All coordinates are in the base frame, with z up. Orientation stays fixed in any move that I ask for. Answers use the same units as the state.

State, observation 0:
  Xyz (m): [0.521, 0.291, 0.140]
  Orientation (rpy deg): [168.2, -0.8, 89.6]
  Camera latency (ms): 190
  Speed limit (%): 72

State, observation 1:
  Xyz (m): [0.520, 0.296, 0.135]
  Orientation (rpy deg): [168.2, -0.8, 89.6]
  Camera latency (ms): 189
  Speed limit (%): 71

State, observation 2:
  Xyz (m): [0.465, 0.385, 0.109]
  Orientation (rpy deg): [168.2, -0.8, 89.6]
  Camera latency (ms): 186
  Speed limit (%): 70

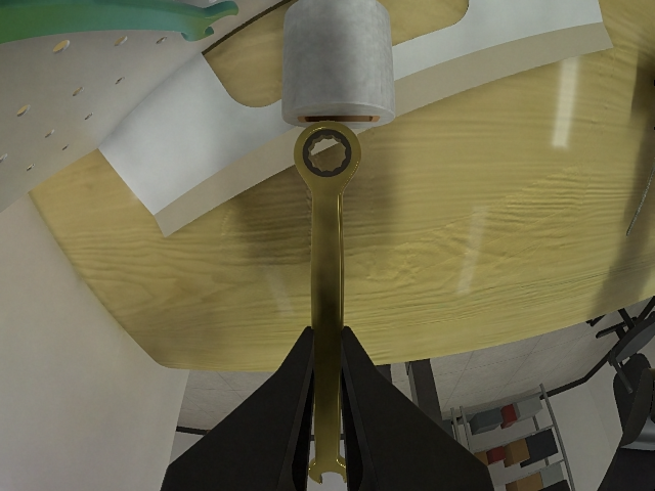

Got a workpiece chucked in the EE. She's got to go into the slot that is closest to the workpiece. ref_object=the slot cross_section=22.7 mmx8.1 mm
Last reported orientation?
[168.2, -0.8, 89.6]

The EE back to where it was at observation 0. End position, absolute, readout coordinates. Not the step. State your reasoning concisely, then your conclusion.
Now at [0.465, 0.385, 0.109]
Move by [0.056, -0.094, 0.031]
x: 0.465 + 0.056 = 0.521
y: 0.385 - 0.094 = 0.291
z: 0.109 + 0.031 = 0.140
Final answer: [0.521, 0.291, 0.140]
